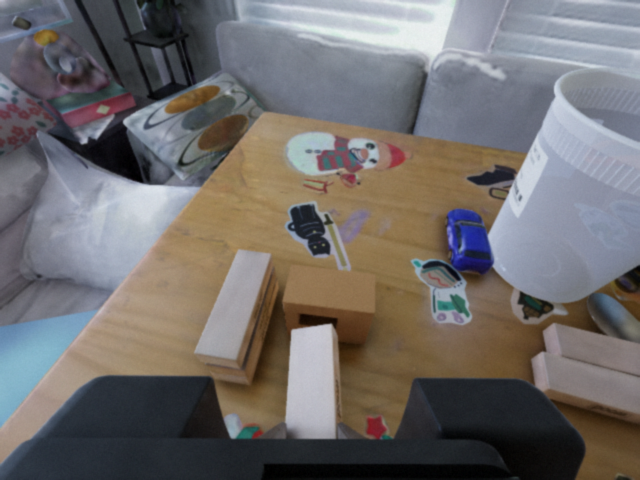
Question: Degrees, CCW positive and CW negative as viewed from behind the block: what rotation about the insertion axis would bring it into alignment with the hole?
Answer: -17°
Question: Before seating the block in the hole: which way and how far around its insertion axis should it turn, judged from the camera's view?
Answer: clockwise 17°
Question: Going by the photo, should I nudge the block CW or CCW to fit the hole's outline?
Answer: Nudge it 17° CW.
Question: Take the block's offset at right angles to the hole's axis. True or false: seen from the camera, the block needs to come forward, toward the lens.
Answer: False
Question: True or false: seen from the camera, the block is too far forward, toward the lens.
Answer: True
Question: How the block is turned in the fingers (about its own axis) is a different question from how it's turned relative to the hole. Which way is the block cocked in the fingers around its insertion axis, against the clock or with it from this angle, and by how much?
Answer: Against the clock, 17°
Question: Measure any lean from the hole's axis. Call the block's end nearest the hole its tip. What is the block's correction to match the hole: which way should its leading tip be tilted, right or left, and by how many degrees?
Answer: Right, 7 degrees
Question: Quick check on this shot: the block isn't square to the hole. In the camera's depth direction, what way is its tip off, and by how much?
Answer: Away from the camera, 6°
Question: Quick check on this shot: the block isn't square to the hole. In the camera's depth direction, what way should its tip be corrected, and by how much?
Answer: Toward the camera, 6°
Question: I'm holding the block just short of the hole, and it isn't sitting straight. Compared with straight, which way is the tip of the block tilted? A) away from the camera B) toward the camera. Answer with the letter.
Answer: A
